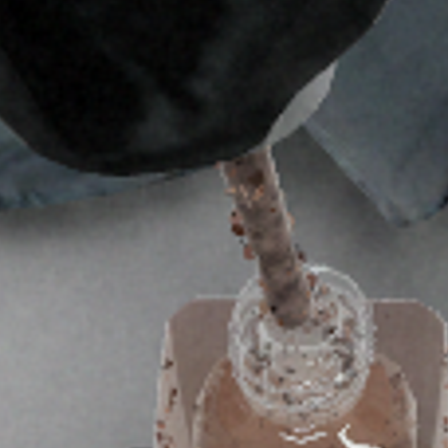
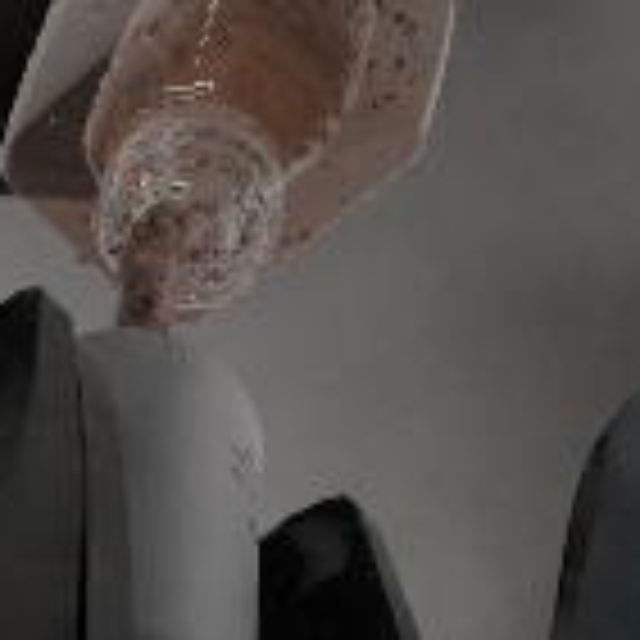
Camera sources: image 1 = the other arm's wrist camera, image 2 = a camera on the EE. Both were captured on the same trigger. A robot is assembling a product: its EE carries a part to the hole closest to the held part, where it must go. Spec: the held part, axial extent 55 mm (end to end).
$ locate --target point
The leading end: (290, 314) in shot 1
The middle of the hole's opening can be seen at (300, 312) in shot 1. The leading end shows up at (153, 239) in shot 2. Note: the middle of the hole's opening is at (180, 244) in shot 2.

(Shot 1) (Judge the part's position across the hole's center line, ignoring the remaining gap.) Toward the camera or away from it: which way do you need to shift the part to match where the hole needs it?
Away
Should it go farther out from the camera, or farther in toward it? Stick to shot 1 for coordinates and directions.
Farther out from the camera, 2.3 mm.
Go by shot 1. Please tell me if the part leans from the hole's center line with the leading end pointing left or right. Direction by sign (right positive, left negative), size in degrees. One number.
10
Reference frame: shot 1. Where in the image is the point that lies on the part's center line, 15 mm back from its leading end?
(248, 183)
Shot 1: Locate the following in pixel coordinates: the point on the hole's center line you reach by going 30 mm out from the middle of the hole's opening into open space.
(294, 11)
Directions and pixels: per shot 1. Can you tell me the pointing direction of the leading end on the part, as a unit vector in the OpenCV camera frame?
[0.17, 0.45, 0.88]
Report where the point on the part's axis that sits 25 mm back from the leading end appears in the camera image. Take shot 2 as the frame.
(134, 440)
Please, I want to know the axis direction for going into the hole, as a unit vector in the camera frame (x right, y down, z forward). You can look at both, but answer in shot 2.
[0.21, -0.54, 0.81]
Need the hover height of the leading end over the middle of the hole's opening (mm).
2.8 mm
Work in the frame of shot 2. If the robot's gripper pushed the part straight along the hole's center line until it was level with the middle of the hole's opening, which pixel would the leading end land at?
(161, 215)
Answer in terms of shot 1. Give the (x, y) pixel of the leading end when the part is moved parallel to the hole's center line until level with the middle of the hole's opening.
(291, 335)
